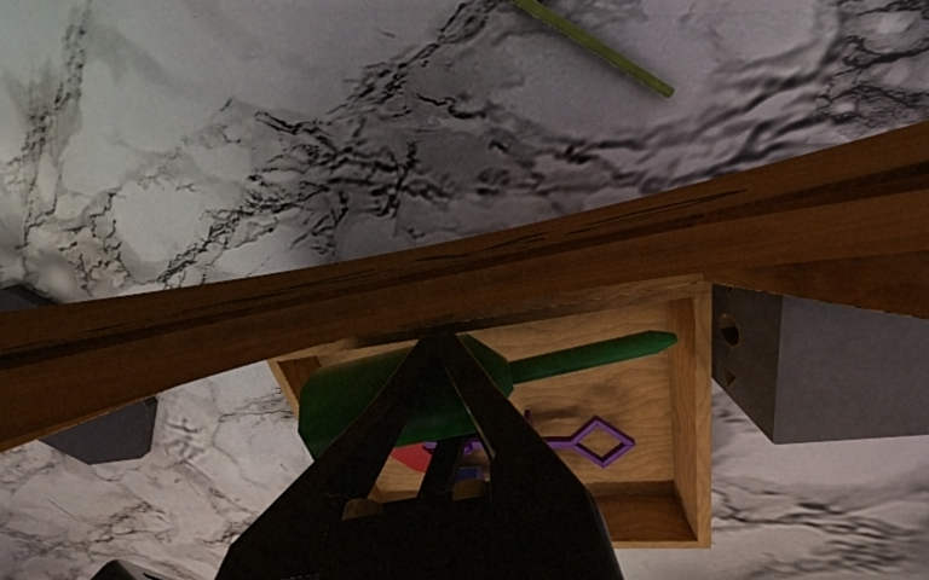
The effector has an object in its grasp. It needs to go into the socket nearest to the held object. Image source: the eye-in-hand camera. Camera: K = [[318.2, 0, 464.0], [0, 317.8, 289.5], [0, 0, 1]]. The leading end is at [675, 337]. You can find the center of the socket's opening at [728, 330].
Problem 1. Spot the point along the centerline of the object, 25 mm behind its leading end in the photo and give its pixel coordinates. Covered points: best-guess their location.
[606, 352]

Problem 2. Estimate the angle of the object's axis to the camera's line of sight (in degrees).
66

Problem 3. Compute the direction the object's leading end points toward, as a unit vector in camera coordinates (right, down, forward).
[0.96, -0.24, -0.11]

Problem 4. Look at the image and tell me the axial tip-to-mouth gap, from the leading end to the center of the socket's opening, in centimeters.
1.9

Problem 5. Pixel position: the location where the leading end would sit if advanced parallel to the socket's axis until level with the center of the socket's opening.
[735, 329]

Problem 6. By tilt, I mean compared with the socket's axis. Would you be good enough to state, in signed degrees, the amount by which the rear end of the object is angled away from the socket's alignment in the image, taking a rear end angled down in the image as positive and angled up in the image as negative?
+5°

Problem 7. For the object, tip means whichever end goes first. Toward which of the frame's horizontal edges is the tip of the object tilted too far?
Toward the top edge

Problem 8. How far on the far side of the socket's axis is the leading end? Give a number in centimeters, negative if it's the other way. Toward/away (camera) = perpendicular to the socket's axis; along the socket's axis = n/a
-0.5

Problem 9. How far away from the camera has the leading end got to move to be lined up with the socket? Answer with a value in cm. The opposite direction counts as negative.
0.5

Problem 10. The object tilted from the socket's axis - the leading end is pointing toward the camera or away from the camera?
away

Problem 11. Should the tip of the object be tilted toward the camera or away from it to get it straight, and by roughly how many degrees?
Toward the camera, 6°
